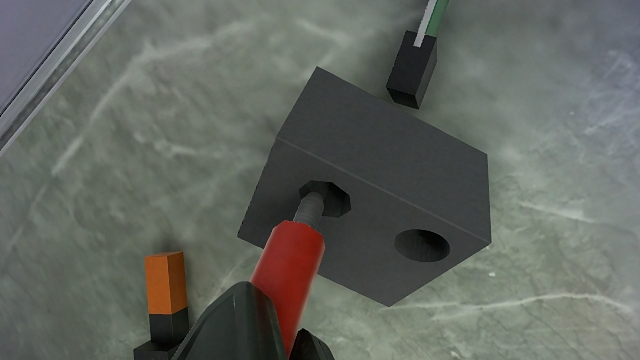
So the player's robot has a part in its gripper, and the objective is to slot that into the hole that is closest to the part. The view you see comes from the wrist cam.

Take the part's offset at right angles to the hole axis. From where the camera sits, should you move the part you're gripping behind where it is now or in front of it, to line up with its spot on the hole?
Behind
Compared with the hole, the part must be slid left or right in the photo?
Right
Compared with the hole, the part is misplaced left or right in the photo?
Left
